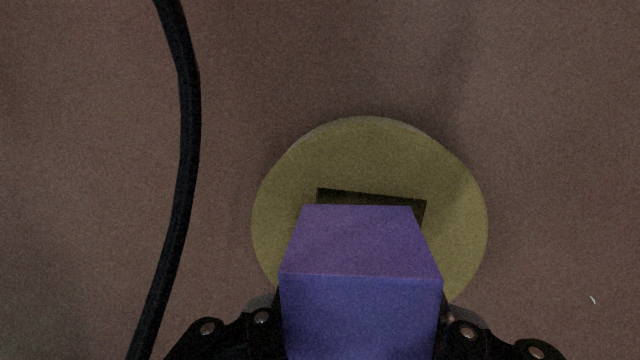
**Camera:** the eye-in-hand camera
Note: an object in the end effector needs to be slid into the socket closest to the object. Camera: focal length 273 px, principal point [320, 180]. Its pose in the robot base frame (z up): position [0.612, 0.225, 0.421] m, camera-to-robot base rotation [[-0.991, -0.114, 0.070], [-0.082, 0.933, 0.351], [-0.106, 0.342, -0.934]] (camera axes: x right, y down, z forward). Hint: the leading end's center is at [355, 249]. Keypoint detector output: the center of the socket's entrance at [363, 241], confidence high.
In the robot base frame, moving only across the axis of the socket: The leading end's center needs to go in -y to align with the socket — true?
Yes

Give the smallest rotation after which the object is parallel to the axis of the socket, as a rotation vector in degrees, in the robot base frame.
[0, 0, 0]

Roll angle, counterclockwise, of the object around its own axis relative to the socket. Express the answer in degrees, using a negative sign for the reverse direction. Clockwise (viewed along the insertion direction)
7

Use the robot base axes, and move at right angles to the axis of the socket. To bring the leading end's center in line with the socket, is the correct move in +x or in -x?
-x

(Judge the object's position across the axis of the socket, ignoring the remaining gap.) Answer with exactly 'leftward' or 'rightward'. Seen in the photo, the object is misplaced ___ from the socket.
leftward

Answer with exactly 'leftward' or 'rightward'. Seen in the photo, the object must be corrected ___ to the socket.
rightward

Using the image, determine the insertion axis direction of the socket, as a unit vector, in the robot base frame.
[0.00, 0.00, -1.00]

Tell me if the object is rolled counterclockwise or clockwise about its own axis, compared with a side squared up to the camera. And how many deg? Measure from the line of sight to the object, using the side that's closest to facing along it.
2° clockwise

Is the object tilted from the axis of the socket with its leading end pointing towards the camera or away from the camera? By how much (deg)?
0°

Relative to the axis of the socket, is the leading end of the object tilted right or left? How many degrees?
0°

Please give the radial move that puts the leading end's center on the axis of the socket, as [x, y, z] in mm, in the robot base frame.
[-5.5, -1.1, 0.0]

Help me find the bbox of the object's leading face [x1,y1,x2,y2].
[303, 203, 410, 292]

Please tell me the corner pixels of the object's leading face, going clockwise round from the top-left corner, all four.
[303, 203], [410, 205], [402, 292], [308, 287]

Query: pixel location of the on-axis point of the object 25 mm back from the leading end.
[355, 277]

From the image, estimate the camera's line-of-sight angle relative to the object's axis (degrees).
35

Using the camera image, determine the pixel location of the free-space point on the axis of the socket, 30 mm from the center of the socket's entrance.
[366, 272]

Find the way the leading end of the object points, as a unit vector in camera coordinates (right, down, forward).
[0.11, -0.35, 0.93]

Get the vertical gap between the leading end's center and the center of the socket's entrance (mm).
8.9

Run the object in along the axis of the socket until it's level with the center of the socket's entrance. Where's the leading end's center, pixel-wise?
[354, 241]

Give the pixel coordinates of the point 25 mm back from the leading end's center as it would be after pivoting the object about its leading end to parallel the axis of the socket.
[355, 277]
